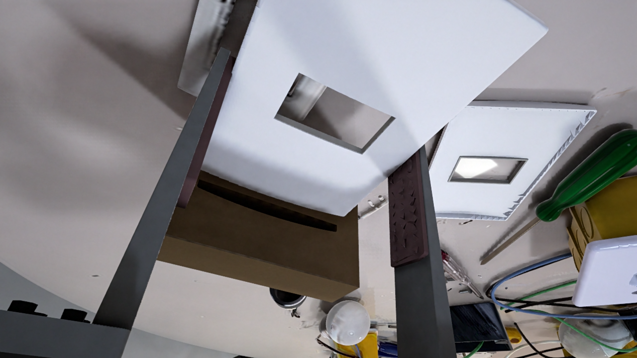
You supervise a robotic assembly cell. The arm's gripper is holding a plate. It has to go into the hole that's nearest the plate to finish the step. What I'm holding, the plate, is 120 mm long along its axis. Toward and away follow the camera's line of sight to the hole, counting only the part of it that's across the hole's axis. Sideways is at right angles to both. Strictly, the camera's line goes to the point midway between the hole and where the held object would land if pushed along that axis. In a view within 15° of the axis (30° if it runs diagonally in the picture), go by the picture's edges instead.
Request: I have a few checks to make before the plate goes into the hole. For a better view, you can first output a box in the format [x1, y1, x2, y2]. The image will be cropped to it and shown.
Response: [140, 8, 490, 358]
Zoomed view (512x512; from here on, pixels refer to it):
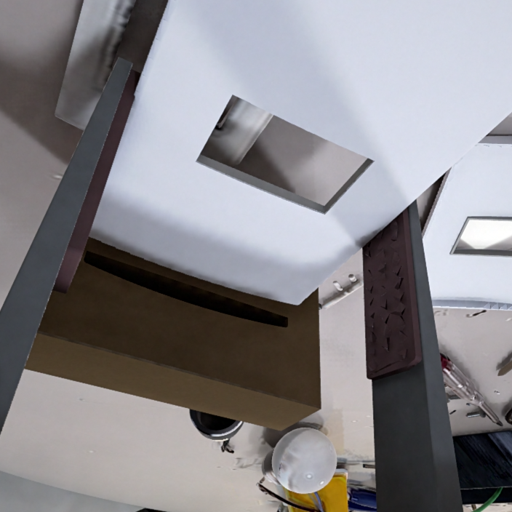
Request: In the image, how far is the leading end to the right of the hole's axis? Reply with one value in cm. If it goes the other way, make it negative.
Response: -0.4
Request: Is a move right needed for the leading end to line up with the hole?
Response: Yes
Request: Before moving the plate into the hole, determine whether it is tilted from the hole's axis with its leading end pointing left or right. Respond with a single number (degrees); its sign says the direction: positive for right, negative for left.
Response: 1
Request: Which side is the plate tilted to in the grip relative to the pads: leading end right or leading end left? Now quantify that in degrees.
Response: 0 degrees
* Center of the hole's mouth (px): (193, 295)
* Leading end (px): (198, 271)
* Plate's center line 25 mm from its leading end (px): (228, 230)
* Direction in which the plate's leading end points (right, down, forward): [-0.46, 0.54, 0.71]
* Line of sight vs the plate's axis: 39 degrees
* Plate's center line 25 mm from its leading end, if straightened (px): (230, 231)
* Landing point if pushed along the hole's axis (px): (183, 292)
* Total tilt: 1 degree
